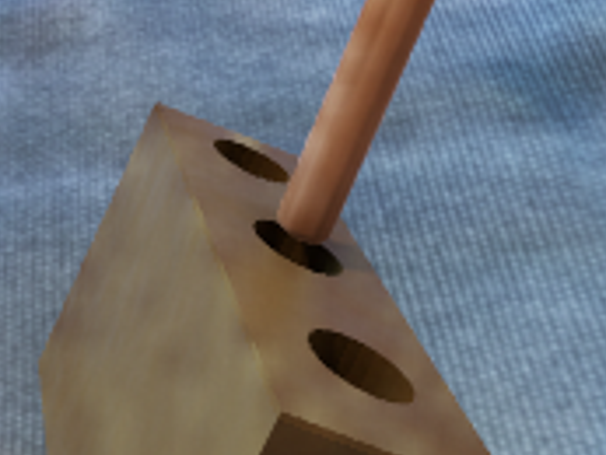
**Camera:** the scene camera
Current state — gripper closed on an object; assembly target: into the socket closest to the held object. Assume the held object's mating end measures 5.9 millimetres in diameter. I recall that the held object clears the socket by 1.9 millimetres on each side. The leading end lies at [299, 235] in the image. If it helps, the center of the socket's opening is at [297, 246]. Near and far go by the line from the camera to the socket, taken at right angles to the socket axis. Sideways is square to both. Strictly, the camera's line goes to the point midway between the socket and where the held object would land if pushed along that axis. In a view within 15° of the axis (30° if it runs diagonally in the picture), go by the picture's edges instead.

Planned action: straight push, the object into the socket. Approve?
No. Swing the object's tail end 3° to the right and 2° nearer to the camera, pivoting on its leading end. Then push it straight in.
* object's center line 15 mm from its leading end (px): [354, 105]
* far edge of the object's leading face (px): [302, 228]
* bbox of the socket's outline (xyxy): [253, 219, 342, 275]
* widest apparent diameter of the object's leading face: 59 px
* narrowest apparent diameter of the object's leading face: 16 px
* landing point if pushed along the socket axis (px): [295, 242]
